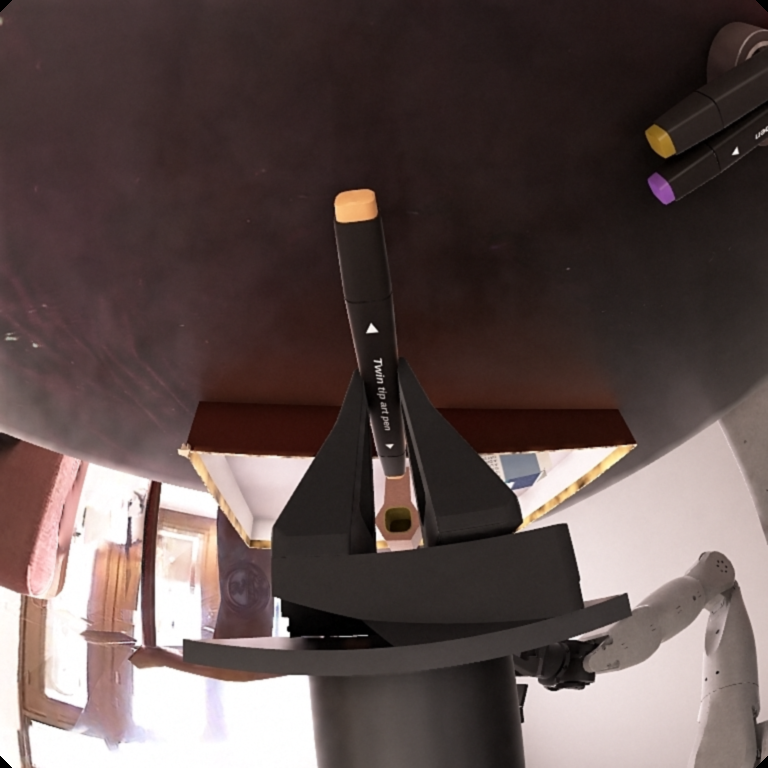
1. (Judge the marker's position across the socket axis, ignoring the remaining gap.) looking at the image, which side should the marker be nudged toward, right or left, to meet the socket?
left

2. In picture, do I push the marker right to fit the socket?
No

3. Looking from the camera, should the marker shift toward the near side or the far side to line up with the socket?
Near side

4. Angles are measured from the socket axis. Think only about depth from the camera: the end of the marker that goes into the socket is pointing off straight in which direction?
Toward the camera

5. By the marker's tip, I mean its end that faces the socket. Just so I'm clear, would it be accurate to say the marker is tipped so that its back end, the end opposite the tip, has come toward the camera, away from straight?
No

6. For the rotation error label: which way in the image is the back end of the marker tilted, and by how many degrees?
Right, 3°

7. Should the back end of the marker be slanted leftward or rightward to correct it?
It should be slanted leftward.
